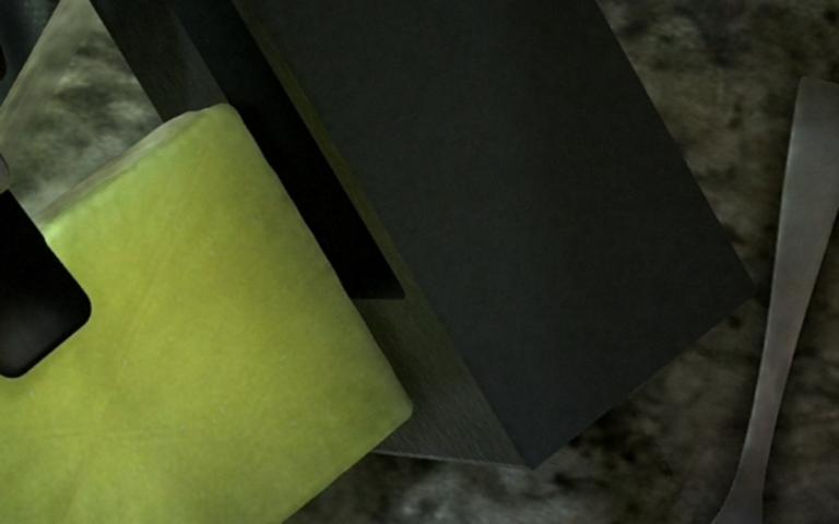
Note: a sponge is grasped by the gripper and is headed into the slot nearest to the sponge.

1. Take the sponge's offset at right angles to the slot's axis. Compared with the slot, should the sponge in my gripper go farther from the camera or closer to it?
It should go closer to the camera.
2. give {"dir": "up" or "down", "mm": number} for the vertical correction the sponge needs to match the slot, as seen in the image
{"dir": "up", "mm": 21.5}
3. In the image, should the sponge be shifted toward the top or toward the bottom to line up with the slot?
Toward the top
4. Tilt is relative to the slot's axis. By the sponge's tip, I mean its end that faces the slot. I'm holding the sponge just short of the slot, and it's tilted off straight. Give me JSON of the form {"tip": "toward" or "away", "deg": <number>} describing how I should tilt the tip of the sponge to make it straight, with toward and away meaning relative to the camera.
{"tip": "toward", "deg": 6}
